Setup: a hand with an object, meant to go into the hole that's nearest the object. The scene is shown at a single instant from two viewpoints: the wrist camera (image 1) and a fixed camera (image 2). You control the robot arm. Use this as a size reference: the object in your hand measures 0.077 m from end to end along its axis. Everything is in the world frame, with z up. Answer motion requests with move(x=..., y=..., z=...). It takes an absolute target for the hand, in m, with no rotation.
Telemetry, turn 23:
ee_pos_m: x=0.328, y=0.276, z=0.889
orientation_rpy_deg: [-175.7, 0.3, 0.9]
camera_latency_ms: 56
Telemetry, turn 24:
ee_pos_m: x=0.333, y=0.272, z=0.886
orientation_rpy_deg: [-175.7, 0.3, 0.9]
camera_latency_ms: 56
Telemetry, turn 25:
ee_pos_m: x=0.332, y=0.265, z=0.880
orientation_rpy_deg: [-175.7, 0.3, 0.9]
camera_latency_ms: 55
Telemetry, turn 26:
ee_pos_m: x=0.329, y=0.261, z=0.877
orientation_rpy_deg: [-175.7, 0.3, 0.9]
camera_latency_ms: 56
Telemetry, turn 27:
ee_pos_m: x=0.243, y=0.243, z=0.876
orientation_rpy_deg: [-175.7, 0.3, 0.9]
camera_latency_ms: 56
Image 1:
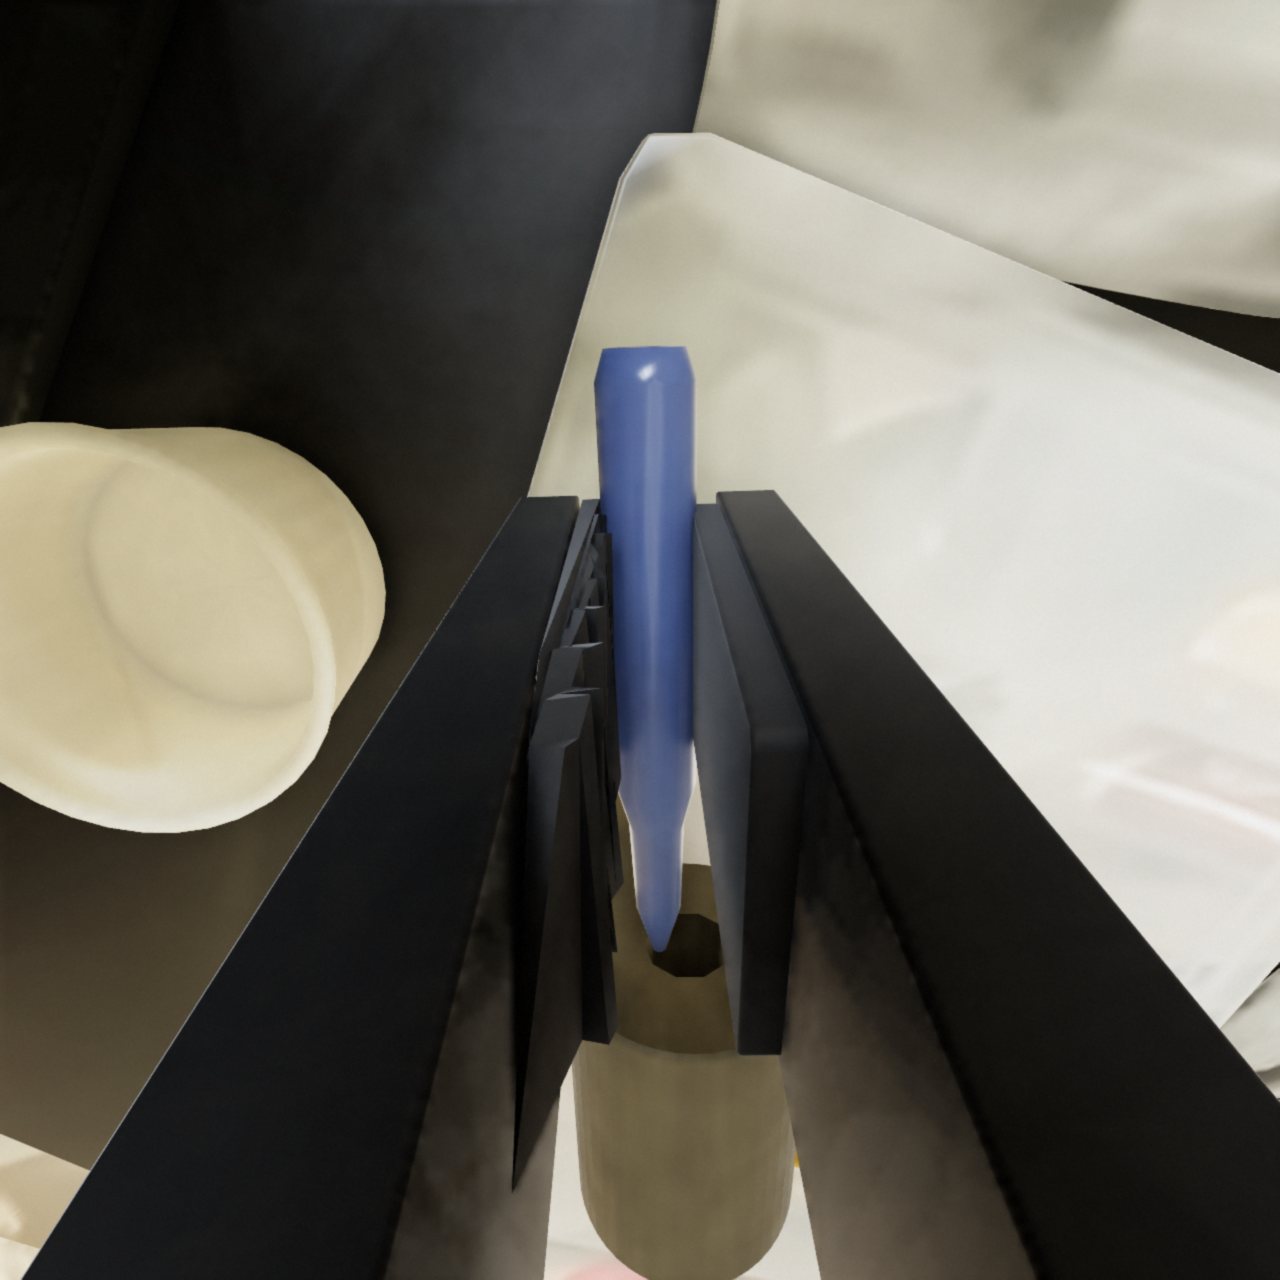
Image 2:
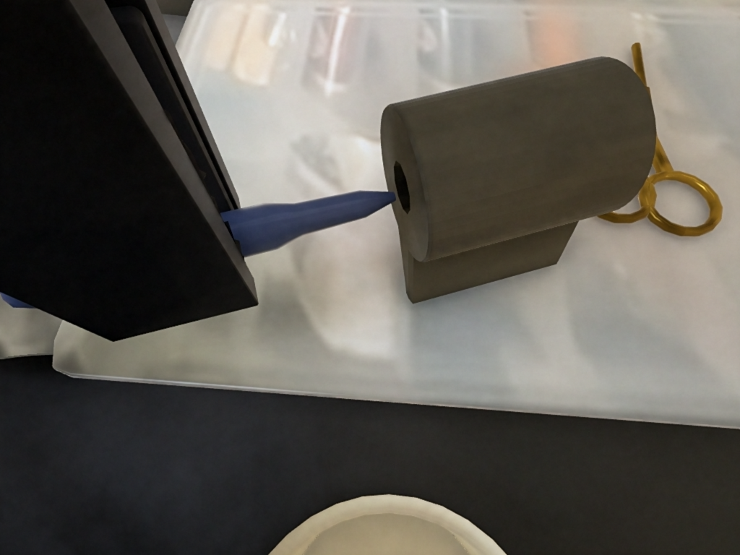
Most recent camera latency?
56 ms
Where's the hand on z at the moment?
0.876
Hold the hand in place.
move(x=0.243, y=0.243, z=0.876)
